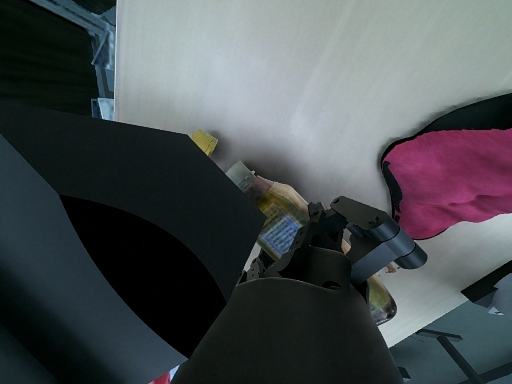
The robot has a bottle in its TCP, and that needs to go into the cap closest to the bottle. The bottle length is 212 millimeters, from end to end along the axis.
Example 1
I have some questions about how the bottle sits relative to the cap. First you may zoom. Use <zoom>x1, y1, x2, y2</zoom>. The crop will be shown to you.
<zoom>160, 120, 300, 260</zoom>
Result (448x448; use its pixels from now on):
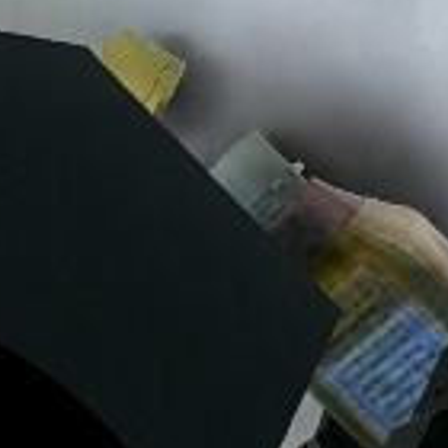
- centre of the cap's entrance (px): [160, 106]
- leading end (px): [230, 157]
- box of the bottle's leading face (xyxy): [202, 130, 256, 183]
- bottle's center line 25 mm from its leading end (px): [281, 209]
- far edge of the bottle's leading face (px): [234, 162]
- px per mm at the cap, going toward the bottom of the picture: 3.2
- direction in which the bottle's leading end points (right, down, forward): [-0.70, -0.71, -0.01]
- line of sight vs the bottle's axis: 79°
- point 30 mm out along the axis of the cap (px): [244, 157]
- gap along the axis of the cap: 26.8 mm
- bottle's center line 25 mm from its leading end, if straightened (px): [291, 194]
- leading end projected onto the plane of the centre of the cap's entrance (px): [158, 114]

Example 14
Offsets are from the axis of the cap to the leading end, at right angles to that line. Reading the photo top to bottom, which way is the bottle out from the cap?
Toward the bottom

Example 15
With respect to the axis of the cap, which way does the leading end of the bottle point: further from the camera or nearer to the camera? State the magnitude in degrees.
16° further

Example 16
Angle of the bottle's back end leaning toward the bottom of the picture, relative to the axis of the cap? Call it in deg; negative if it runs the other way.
14

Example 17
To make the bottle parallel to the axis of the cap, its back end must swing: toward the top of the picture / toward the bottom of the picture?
up
